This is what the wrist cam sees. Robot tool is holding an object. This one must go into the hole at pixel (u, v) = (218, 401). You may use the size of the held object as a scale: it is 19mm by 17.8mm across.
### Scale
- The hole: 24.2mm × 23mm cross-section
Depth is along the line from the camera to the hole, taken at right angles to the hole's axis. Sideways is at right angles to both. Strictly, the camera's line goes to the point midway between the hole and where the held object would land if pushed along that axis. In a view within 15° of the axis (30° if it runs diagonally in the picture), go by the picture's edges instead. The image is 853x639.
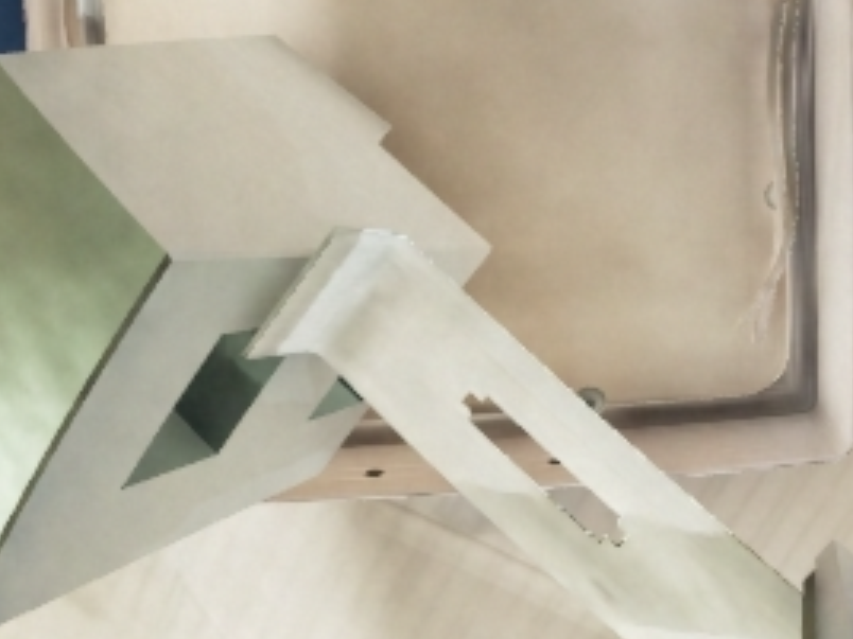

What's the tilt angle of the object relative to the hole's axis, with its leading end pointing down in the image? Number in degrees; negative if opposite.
-2
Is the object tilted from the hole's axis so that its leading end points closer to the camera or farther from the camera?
farther
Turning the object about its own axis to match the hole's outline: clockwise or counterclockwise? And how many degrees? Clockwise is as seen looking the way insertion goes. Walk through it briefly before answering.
Across its leading end, its midline runs from (279, 349) to (369, 228)
Matched to the hole, that would run from (279, 349) to (370, 228)
So it's rolled about 1° counterclockwise
So: clockwise, 1 degree
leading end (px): (323, 290)
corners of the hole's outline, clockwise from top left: (221, 334), (312, 319), (217, 454), (120, 489)
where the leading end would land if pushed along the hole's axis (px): (311, 279)
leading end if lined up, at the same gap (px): (229, 412)
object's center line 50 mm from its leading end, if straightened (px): (643, 575)
